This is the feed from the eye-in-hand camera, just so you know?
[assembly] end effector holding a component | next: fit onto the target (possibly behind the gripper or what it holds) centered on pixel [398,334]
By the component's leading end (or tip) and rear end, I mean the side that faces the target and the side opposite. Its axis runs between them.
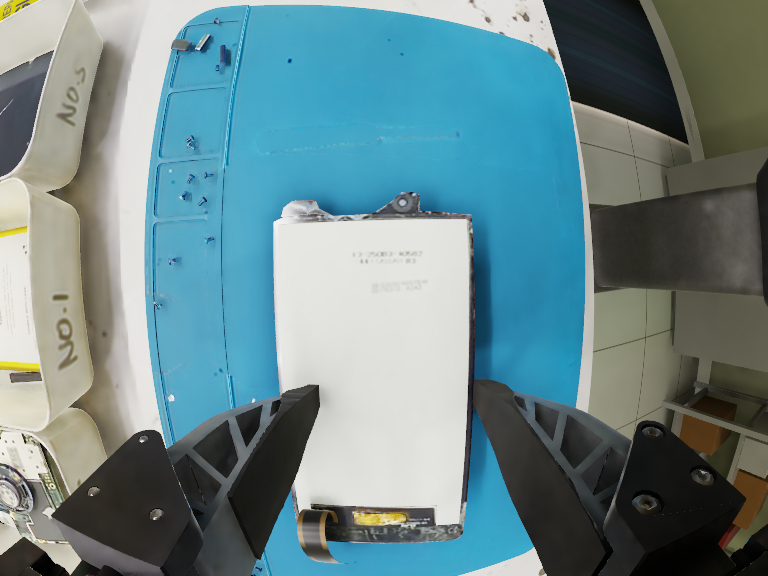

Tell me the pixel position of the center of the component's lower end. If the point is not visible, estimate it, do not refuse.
(375, 413)

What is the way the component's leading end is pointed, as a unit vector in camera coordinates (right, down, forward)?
[0.03, -0.02, 1.00]

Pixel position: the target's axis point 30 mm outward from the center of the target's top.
(424, 350)

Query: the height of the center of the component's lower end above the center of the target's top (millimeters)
15.6 mm

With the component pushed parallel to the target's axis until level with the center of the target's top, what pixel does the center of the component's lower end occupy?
(367, 399)

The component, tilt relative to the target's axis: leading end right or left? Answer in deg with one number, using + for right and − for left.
15

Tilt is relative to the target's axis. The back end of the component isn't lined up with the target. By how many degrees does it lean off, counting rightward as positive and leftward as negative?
-15°

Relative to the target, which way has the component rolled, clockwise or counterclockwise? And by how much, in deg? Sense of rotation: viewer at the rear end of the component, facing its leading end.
counterclockwise, 1 degree

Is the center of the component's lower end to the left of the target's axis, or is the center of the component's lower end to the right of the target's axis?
left

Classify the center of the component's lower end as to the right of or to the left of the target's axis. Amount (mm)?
left, 12.7 mm

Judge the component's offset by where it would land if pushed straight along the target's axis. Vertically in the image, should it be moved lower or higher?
Higher

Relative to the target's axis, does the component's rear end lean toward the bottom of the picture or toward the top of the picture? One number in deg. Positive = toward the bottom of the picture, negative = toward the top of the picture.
-1
